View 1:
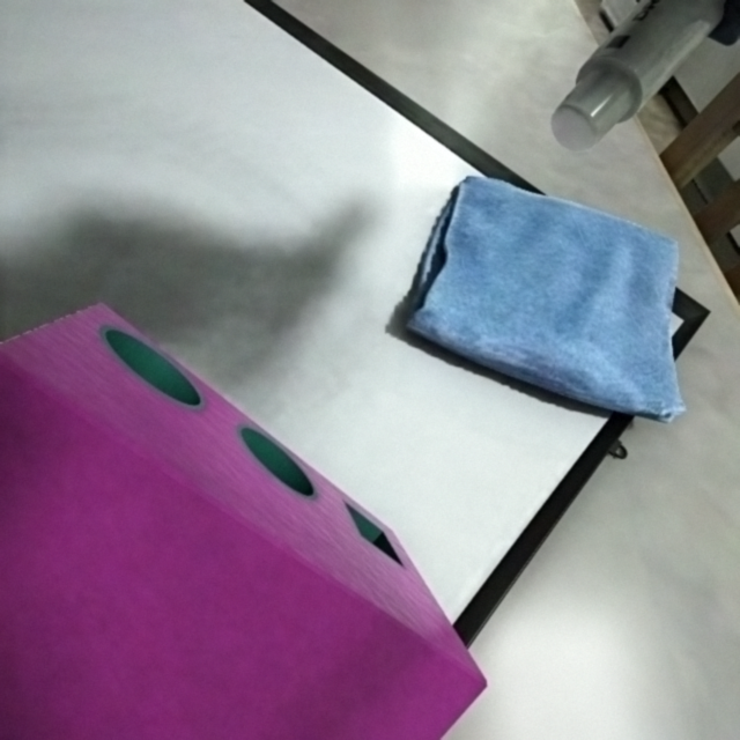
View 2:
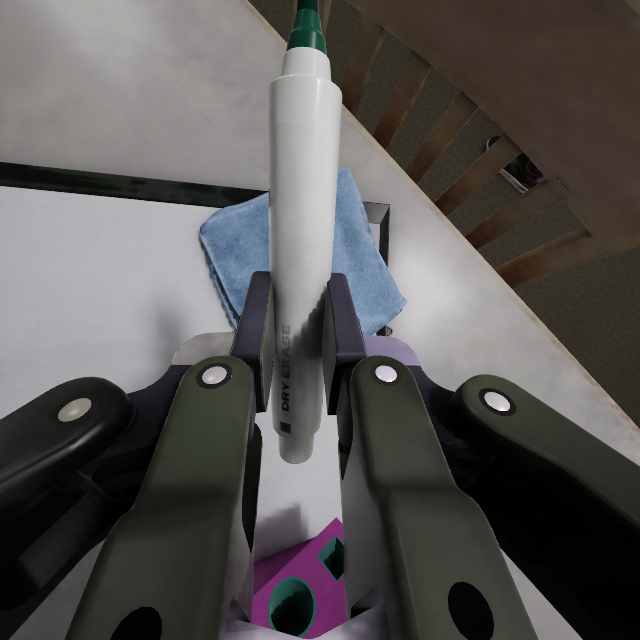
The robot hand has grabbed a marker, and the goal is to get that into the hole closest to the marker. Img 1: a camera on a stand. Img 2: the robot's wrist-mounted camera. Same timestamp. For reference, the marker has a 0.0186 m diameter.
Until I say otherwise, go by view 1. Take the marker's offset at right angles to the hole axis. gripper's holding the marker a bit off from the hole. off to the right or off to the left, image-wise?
to the left
